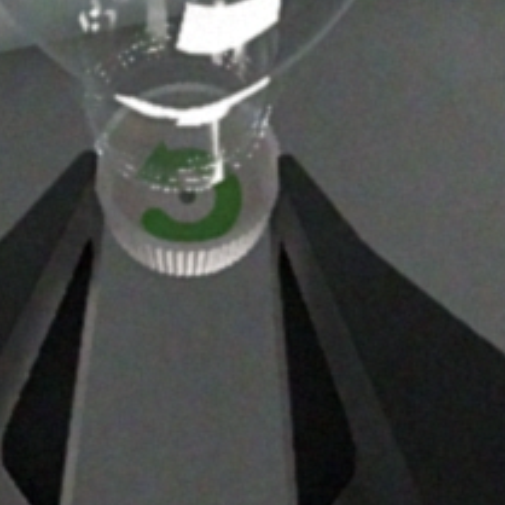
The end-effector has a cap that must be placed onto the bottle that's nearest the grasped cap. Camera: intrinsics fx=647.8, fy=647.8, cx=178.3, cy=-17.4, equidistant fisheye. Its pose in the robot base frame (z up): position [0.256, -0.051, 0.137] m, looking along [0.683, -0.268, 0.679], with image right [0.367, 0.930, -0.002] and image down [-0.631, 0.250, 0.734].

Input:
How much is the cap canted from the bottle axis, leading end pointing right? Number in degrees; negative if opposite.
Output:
-1

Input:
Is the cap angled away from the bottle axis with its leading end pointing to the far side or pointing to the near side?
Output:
Near side

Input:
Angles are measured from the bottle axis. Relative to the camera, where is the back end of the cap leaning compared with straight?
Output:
Away from the camera

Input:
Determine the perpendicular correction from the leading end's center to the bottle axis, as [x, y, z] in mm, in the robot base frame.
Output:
[4.4, -3.7, 0.0]

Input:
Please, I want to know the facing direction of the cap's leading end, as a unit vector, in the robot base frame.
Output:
[-0.11, 0.03, -0.99]

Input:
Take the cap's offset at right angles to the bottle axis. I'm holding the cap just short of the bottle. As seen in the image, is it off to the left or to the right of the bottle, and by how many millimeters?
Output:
To the right, 1.9 mm

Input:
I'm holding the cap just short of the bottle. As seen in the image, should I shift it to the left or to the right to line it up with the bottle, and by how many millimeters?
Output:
To the left, 1.9 mm

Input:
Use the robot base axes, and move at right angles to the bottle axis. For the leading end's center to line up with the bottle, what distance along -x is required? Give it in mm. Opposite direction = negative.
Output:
-4.4

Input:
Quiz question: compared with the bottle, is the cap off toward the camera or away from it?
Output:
Toward it

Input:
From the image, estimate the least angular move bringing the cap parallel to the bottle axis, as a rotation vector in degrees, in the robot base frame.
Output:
[-2, -6, 0]

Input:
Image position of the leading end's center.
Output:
(187, 162)

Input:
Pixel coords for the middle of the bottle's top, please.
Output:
(176, 119)

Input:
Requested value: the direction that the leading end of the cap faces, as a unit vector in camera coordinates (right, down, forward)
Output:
[-0.01, -0.65, -0.76]

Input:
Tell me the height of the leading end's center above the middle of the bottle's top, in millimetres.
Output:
4.7

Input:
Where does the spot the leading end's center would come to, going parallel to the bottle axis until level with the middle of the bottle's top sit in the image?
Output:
(187, 147)

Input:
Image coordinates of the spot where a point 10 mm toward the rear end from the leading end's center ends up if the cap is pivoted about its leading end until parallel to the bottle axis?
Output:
(186, 191)
